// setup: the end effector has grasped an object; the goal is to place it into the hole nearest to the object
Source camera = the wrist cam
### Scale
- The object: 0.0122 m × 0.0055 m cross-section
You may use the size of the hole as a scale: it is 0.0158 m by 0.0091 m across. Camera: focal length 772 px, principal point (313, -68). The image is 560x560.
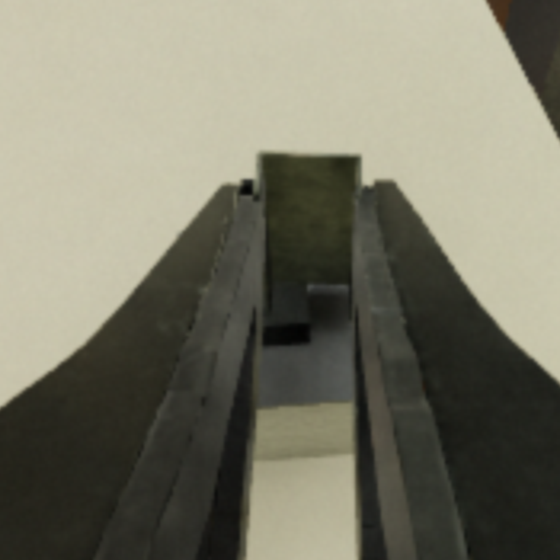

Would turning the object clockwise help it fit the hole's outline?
No.

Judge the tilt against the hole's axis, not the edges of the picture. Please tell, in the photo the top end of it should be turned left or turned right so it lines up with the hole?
left

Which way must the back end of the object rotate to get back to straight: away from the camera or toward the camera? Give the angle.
Toward the camera, 3.7°

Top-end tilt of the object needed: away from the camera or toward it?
The top end needs tilting 3.7° toward the camera.

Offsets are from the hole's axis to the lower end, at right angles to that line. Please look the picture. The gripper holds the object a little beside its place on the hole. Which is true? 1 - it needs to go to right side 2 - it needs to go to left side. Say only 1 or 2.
2

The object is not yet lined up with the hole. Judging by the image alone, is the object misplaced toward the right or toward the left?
Toward the right
